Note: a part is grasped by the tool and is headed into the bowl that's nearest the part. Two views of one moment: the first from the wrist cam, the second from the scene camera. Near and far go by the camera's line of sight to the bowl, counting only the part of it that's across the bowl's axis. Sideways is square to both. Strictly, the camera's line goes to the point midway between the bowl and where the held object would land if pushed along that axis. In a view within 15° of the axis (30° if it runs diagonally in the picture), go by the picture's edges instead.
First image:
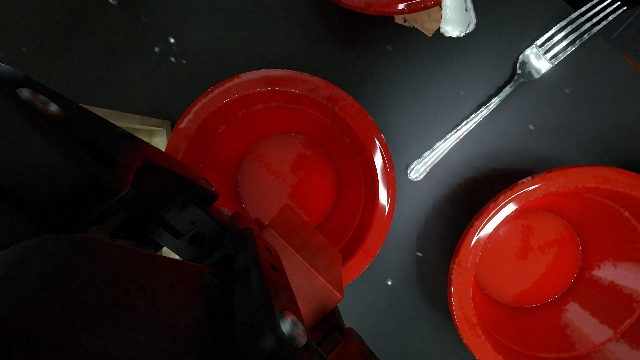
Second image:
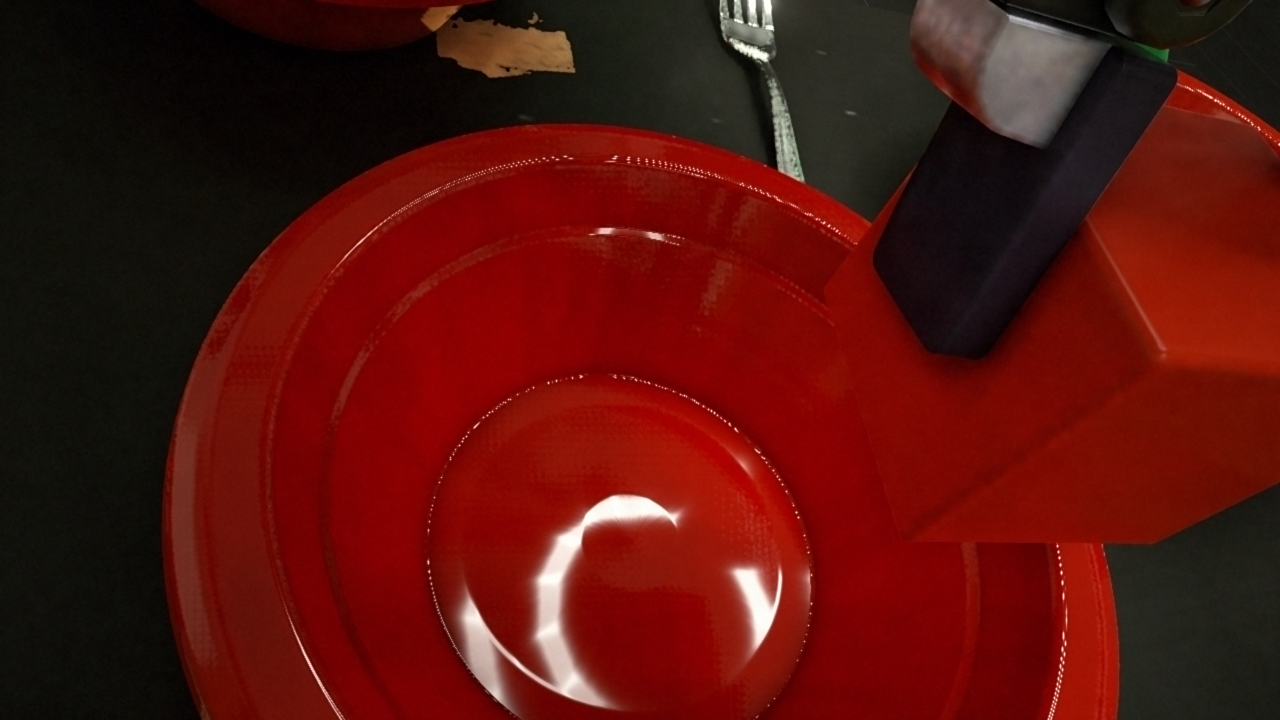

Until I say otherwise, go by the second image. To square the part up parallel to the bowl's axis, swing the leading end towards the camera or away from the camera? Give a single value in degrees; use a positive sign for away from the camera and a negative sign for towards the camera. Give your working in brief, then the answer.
Leading end at (979, 412)
30 mm back along its center line: (1119, 297)
If it were straight, that would be at (1119, 297)
The difference has a component of 0.1 px towards the camera
At about 3.91 px/mm, that's 0.1 / 3.91 = 0.0 mm
Its rear end leans asin(0.0 / 30) = 0° that way
So: 0
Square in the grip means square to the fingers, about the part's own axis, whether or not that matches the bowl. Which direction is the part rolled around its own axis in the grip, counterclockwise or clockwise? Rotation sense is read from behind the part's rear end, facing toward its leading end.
Counterclockwise
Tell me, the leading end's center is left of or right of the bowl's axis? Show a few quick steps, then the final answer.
Leading end at (979, 412), bowl at (706, 437)
Gap along the axis ≈ 31.0 mm
Pushed straight in, it lands at (878, 495)
Its miss has a component of 163.2 px right
Scale that way ≈ 5.44 px/mm
Offset = 163.2 / 5.44 = 30.0 mm
So: Right
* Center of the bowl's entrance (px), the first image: (274, 194)
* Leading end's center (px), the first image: (289, 253)
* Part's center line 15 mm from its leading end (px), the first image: (284, 264)
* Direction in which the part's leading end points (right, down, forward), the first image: [0.06, -0.12, 0.99]
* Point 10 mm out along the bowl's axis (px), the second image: (727, 410)
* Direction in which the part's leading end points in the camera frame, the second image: [-0.30, 0.56, 0.77]
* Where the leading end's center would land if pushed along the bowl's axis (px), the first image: (297, 235)
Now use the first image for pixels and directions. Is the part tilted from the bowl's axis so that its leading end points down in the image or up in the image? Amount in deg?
0°
